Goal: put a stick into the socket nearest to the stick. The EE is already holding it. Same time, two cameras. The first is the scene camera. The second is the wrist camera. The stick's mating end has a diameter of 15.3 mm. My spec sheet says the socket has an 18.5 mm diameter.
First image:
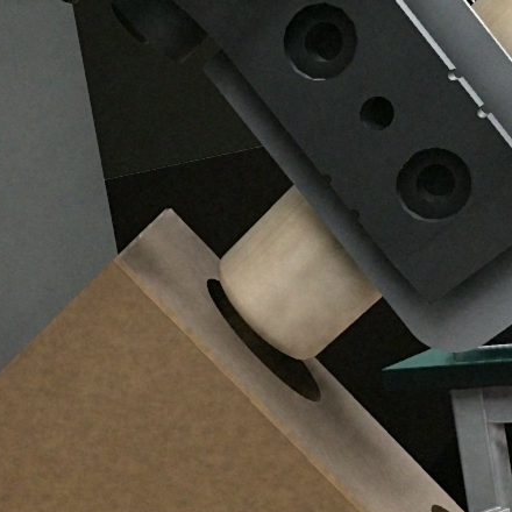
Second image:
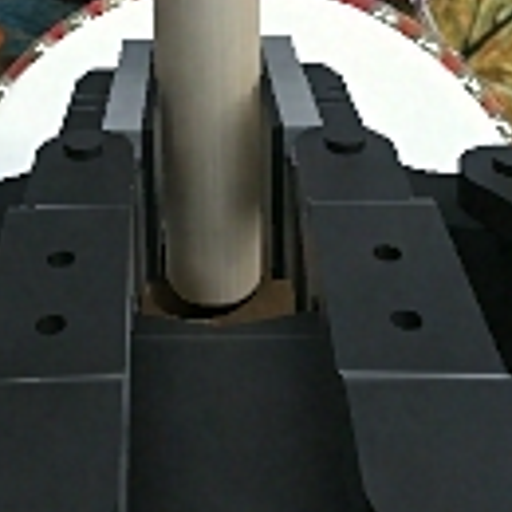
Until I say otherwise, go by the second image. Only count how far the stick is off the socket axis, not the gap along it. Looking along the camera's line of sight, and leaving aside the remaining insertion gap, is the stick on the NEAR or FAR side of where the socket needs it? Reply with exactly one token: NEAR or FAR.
NEAR

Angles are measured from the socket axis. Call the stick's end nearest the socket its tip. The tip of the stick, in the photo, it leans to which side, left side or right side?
left

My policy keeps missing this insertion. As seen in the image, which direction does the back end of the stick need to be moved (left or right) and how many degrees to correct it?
Left, 6 degrees

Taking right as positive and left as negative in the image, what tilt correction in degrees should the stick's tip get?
6°

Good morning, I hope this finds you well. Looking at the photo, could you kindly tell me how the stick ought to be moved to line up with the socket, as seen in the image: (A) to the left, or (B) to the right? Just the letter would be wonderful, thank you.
A

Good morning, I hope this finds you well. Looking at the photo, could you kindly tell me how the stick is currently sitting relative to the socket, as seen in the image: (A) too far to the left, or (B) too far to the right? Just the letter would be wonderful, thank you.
B

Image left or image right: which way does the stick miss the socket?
Image right
